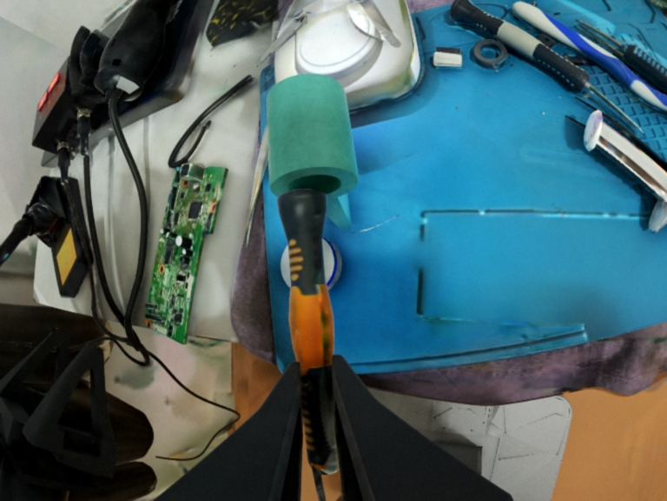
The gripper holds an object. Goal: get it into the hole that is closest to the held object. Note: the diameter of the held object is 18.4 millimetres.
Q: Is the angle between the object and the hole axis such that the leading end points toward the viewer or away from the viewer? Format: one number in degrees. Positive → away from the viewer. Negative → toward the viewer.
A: -3
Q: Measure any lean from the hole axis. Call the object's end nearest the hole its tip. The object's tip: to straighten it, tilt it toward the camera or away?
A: Away, by 3°.
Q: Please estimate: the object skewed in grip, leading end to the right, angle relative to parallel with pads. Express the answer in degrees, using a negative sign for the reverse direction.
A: -3
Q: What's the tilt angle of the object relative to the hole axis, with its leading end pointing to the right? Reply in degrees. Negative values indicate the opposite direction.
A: 1
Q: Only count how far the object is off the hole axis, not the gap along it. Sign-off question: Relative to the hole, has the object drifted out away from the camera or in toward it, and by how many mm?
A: In toward the camera, 5.5 mm
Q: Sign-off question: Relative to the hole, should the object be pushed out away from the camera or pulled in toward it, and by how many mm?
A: Out away from the camera, 5.5 mm
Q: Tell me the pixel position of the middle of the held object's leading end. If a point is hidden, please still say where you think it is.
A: [301, 193]
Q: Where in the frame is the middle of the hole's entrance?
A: [314, 186]
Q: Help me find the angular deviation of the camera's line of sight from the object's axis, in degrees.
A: 71
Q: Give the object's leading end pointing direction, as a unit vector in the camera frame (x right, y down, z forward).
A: [-0.09, -0.98, 0.16]
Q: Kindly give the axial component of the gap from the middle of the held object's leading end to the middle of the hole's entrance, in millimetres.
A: 4.6
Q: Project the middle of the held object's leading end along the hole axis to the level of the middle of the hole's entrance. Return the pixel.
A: [300, 181]
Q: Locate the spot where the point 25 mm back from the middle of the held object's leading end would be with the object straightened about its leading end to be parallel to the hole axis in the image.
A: [307, 261]
